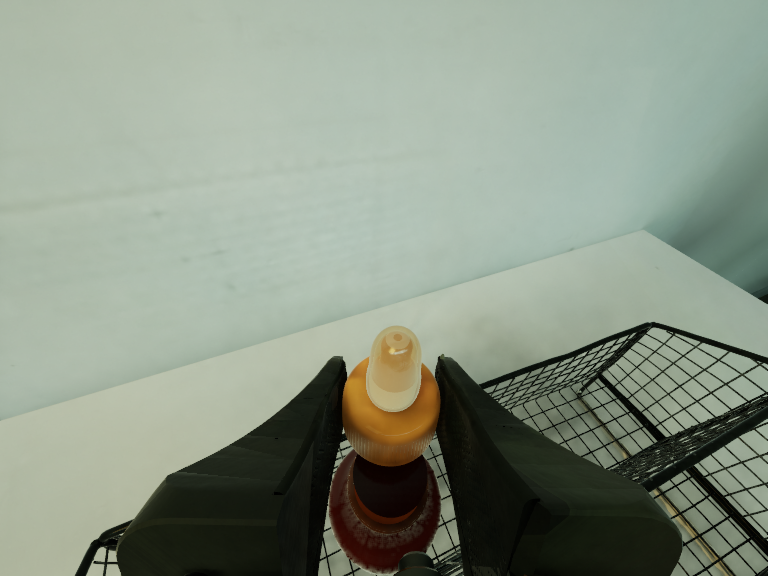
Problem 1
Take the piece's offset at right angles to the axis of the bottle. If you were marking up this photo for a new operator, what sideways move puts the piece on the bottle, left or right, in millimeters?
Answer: Right, 2.2 mm
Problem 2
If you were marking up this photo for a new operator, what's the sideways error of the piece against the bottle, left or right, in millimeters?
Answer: Left, 2.2 mm
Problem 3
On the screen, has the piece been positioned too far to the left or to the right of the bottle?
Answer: It has been positioned too far to the left.
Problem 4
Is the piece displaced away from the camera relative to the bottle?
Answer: Yes
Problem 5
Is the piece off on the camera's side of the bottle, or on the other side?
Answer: the other side
